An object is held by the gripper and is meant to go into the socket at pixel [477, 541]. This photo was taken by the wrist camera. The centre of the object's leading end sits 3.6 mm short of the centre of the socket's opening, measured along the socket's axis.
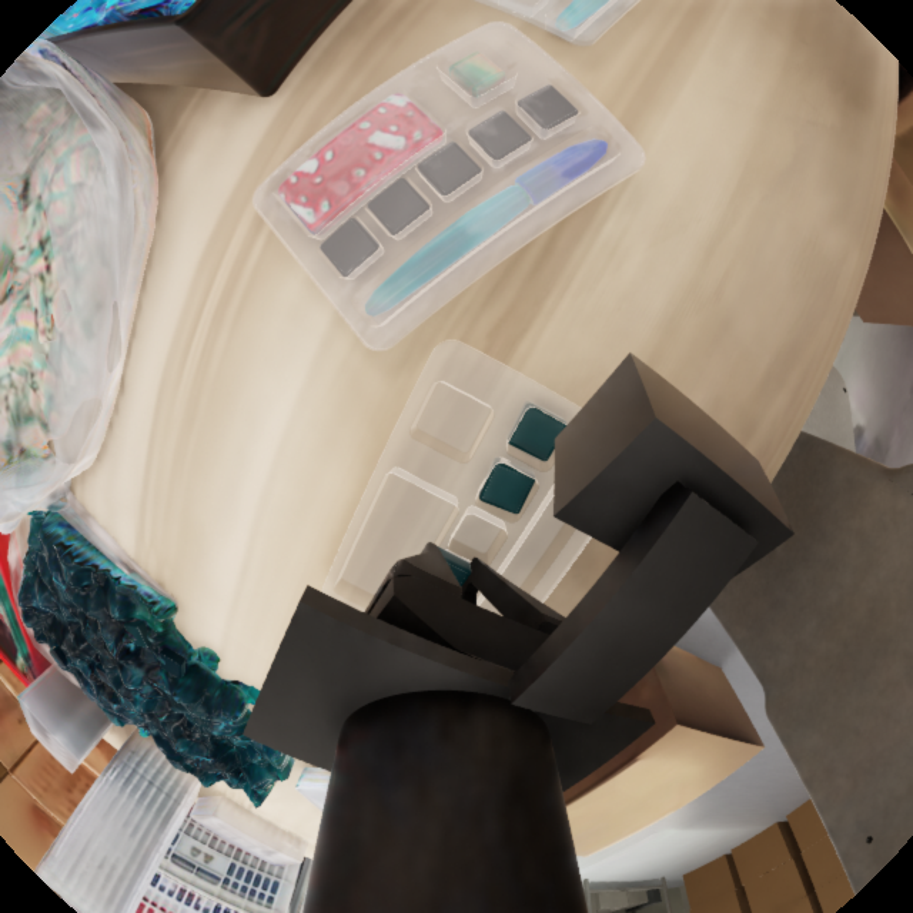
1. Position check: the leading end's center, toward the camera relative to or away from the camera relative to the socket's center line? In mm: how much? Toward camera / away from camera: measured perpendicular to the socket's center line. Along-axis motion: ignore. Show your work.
Leading end at (442, 568), socket at (477, 541)
Gap along the axis ≈ 3.6 mm
Pushed straight in, it lands at (443, 564)
Its miss has a component of 26.7 px away from the camera
Scale that way ≈ 1.82 px/mm
Offset = 26.7 / 1.82 = 14.7 mm
Final answer: away, 14.7 mm

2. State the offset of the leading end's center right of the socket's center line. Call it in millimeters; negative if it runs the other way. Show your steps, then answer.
Leading end at (442, 568), socket at (477, 541)
Gap along the axis ≈ 3.6 mm
Pushed straight in, it lands at (443, 564)
Its miss has a component of 30.5 px left
Scale that way ≈ 2.12 px/mm
Offset = 30.5 / 2.12 = 14.4 mm
Final answer: -14.4

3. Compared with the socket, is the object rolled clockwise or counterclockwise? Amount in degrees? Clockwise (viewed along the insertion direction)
clockwise, 3°

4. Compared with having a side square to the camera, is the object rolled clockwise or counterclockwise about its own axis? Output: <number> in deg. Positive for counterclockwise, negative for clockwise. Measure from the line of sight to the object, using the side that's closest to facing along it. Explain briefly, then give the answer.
Across its leading end, its midline runs from (423, 558) to (460, 577)
Square to the camera, that would run from (421, 566) to (463, 569)
So it's rolled about 27° clockwise
Final answer: -27
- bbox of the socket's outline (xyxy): [444, 511, 510, 570]
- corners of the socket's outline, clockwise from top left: (467, 511), (510, 532), (485, 570), (444, 550)
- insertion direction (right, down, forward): [0.07, -0.28, 0.96]
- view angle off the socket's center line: 28°
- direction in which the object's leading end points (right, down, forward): [0.00, -0.29, 0.96]
